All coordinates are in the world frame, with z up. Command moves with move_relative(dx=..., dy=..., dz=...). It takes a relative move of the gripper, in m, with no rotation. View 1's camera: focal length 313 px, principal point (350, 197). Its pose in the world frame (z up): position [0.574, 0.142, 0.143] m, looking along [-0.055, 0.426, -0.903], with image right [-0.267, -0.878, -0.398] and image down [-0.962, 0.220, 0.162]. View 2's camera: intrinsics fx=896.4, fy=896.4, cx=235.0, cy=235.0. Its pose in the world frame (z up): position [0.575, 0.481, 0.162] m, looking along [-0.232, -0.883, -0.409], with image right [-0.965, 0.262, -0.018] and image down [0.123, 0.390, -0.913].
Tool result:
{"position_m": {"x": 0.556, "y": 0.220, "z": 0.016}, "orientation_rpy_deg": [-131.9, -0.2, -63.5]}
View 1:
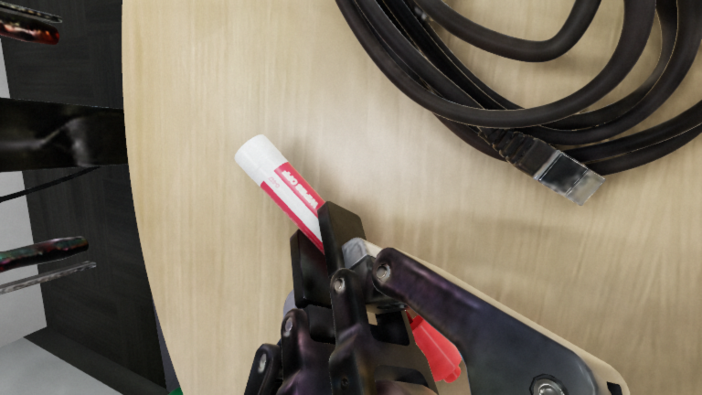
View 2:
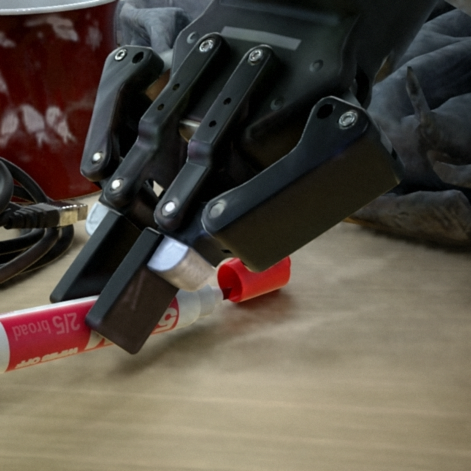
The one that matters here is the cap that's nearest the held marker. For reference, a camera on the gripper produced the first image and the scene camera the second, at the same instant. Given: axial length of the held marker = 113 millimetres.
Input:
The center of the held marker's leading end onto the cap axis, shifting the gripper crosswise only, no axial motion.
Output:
move_relative(dx=0.001, dy=-0.001, dz=0.002)

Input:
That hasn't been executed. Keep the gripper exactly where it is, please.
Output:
move_relative(dx=0.000, dy=0.000, dz=0.000)
